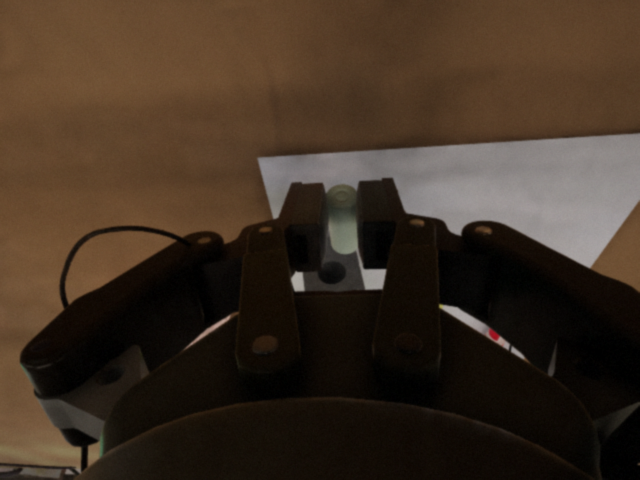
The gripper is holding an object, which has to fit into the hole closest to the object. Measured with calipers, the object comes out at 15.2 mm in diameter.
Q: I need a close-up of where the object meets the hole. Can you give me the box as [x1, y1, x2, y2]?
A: [250, 120, 440, 310]
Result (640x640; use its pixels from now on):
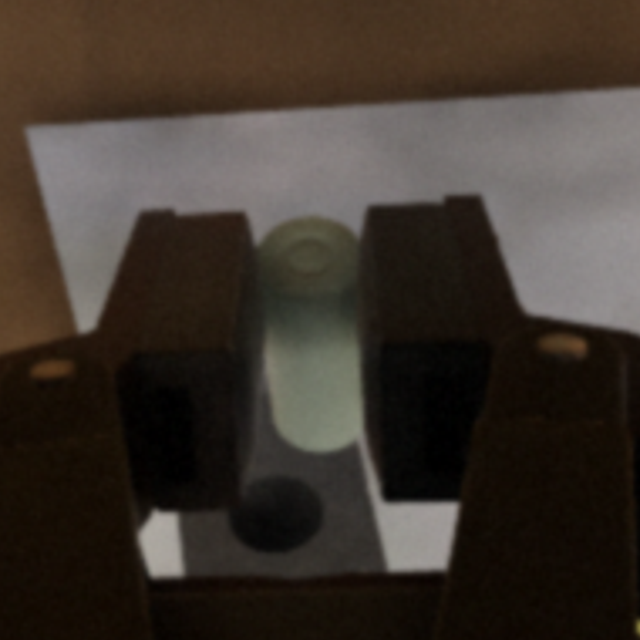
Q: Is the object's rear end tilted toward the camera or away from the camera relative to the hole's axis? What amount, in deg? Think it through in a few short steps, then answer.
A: If it were straight, the object would be seen about 41° from end-on
It's seen about 33° from end-on
Its rear end leans 41 - 33 = 8° toward the camera, so its leading end points away from the camera
Answer: 8 degrees toward
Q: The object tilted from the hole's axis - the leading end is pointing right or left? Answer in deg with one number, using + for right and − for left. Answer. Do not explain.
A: 1
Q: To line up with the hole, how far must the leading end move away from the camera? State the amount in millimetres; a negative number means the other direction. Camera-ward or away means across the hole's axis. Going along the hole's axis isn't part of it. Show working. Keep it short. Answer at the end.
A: Leading end at (321, 412), hole at (275, 513)
Gap along the axis ≈ 26.3 mm
Pushed straight in, it lands at (327, 511)
Its miss has a component of 2.7 px toward the camera
Scale that way ≈ 4.61 px/mm
Offset = 2.7 / 4.61 = 0.6 mm
Answer: 0.6
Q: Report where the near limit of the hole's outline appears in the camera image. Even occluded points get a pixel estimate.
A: (278, 552)
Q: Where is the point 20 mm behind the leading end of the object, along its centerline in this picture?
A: (315, 337)
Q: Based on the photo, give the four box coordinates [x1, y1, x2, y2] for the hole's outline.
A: [228, 475, 323, 553]
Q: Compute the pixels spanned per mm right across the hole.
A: 5.7
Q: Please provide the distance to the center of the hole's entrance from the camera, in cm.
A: 22.3 cm
